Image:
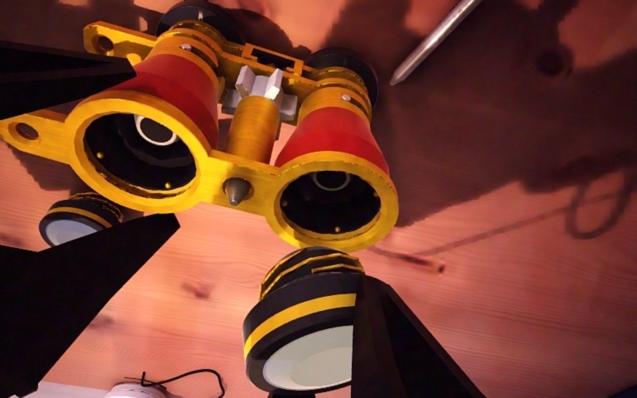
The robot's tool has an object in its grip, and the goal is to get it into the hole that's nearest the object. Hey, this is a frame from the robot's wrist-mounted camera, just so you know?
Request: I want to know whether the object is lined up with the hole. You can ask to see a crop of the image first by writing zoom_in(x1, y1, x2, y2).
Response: zoom_in(150, 68, 480, 398)
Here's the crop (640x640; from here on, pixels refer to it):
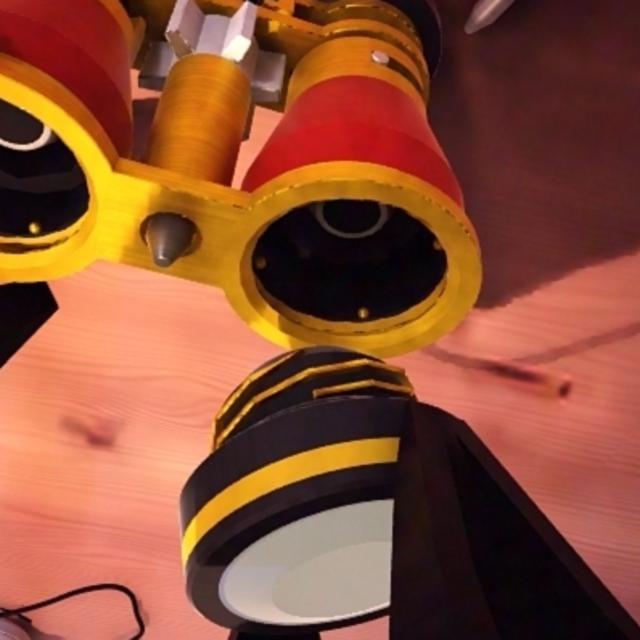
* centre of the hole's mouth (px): (348, 280)
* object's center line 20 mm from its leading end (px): (329, 484)
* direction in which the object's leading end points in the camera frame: [-0.21, -0.69, 0.69]
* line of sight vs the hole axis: 46.7°
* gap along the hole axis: 24 mm
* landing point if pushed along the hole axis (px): (315, 299)

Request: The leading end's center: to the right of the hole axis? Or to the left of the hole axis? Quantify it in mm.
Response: 7 mm left

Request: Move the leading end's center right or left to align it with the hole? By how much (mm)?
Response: 7 mm right

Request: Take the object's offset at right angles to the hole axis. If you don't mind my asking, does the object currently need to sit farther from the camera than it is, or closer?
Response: closer

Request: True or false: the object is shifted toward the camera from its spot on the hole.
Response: False

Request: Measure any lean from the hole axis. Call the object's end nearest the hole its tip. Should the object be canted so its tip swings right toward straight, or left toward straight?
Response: Right
